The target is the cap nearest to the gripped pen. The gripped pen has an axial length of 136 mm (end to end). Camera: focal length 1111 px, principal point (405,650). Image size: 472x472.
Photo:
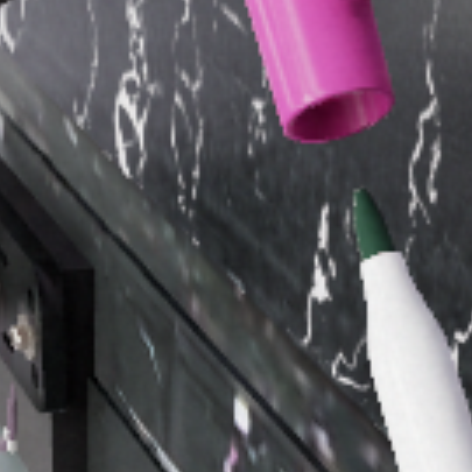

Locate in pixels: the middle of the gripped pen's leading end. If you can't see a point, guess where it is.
(359,189)
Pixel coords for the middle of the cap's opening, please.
(339,116)
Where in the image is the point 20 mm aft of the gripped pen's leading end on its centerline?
(419,391)
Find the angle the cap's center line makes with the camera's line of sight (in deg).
69.3 degrees
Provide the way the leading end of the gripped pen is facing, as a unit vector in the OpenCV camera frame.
[-0.29, -0.95, -0.10]
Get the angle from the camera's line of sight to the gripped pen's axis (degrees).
73.8 degrees
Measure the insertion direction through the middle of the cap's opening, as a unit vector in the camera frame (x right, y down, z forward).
[-0.27, -0.96, -0.08]
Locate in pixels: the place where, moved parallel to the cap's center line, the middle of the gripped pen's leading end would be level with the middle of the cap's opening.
(343,129)
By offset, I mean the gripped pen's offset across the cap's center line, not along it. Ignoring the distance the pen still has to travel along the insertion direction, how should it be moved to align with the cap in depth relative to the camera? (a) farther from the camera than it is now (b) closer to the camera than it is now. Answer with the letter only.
b
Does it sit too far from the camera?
Yes.
